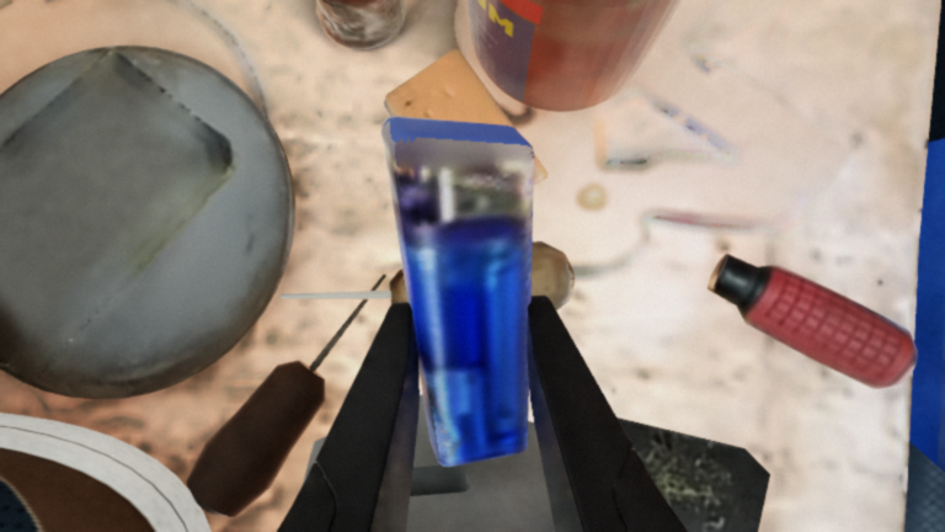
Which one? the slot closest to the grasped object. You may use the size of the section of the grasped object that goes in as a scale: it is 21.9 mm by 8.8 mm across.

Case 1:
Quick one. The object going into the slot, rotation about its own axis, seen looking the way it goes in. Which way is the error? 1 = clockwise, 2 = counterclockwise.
2
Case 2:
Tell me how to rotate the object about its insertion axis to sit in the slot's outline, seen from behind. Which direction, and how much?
Clockwise, 8 degrees
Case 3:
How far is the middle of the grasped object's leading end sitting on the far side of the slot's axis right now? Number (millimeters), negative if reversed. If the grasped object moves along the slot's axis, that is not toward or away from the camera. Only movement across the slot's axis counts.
-7
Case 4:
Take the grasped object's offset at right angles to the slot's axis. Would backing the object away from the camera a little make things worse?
No
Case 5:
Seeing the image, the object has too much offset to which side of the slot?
The right
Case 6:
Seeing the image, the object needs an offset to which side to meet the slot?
The left
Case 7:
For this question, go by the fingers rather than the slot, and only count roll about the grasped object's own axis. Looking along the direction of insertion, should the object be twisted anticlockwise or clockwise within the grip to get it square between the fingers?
clockwise
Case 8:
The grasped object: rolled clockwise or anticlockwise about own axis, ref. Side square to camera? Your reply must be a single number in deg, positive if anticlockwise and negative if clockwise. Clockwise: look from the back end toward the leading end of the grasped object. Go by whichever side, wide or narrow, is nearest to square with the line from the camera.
8
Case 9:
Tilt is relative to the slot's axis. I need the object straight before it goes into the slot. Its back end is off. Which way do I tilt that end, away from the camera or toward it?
Away from the camera.
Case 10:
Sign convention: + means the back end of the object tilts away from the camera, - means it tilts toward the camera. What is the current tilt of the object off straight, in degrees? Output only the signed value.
-12
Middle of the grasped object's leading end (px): [479, 448]
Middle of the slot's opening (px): [424, 480]
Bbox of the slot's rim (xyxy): [380, 464, 469, 497]
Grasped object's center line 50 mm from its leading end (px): [467, 282]
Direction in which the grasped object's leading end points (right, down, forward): [0.05, 0.78, 0.63]
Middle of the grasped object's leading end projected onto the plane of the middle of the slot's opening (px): [482, 494]
